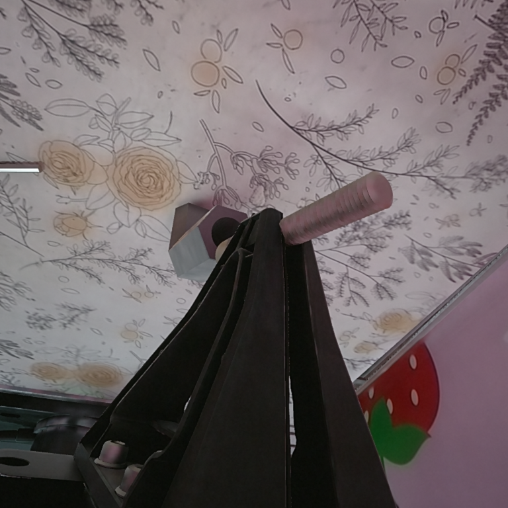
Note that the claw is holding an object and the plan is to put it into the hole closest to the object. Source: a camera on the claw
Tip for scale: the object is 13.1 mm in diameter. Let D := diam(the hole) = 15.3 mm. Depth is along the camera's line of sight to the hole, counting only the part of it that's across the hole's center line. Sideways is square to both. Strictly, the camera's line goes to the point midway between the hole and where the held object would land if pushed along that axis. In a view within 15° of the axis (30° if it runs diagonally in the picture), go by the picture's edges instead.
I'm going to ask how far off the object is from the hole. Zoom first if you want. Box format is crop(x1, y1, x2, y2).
crop(120, 190, 320, 390)
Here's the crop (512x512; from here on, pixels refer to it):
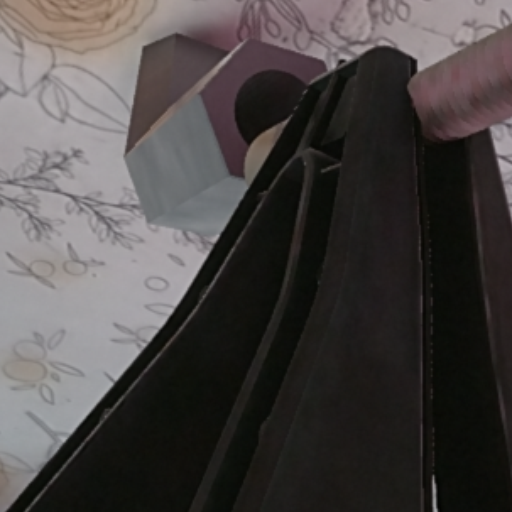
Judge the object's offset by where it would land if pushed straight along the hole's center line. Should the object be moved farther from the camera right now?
Yes
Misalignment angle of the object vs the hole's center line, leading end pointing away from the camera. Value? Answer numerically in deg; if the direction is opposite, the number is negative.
-6
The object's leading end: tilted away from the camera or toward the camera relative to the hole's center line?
Toward
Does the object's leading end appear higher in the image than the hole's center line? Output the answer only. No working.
No
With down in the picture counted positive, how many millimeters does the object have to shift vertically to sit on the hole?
-8.2 mm
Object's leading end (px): (285, 176)
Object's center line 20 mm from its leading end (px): (369, 137)
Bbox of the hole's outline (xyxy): [234, 69, 321, 161]
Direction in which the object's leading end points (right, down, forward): [-0.54, 0.24, 0.81]
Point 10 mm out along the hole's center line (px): (305, 98)
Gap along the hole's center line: 0.0204 m
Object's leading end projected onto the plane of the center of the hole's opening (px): (231, 203)
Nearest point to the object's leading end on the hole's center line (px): (336, 77)
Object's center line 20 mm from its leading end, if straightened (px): (355, 141)
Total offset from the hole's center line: 0.0170 m
